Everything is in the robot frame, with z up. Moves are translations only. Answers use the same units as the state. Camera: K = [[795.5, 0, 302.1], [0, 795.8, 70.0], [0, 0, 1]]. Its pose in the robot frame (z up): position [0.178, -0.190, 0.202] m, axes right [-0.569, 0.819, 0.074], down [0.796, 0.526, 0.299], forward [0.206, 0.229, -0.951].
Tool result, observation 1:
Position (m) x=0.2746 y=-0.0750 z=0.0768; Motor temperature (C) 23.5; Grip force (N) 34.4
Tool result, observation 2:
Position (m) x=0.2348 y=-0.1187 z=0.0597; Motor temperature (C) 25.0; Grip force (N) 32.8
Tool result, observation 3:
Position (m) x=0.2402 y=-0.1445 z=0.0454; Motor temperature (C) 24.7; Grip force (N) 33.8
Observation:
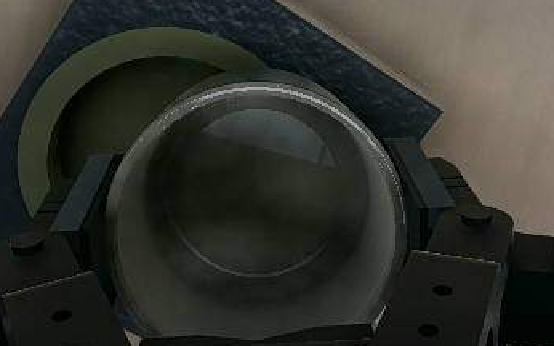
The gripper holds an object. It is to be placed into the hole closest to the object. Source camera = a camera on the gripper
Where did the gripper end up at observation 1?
x=0.2746 y=-0.0750 z=0.0768
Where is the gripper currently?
x=0.2402 y=-0.1445 z=0.0454
